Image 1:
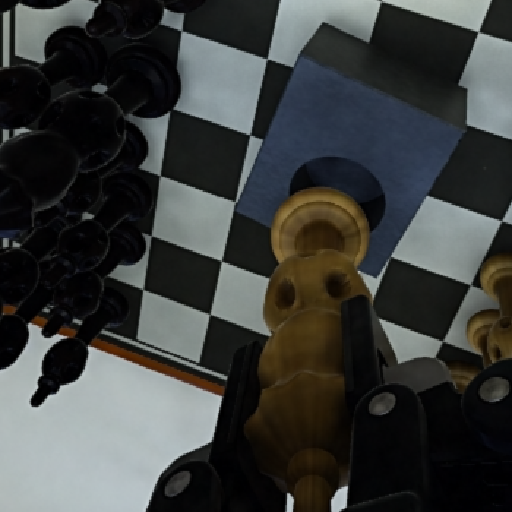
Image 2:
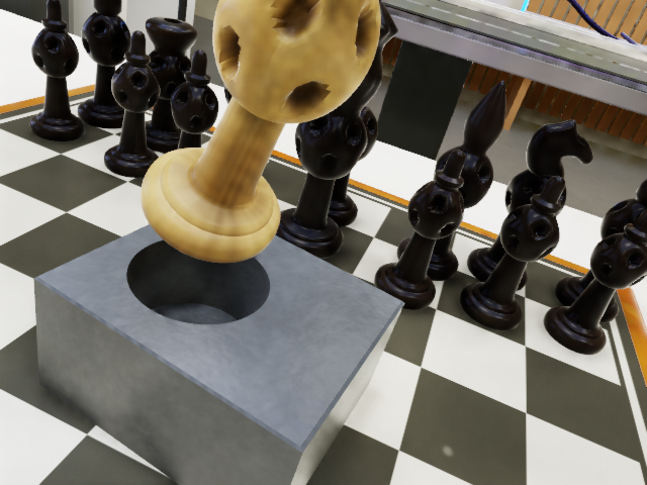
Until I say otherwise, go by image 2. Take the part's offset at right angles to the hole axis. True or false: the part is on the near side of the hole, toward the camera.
False
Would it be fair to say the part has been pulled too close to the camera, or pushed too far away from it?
pushed
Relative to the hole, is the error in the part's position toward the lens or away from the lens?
Away from the lens
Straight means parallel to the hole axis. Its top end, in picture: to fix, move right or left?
left
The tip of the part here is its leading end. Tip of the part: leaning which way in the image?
Left
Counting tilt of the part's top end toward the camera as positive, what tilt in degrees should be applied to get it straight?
-15°
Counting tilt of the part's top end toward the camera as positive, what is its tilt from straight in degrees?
15°
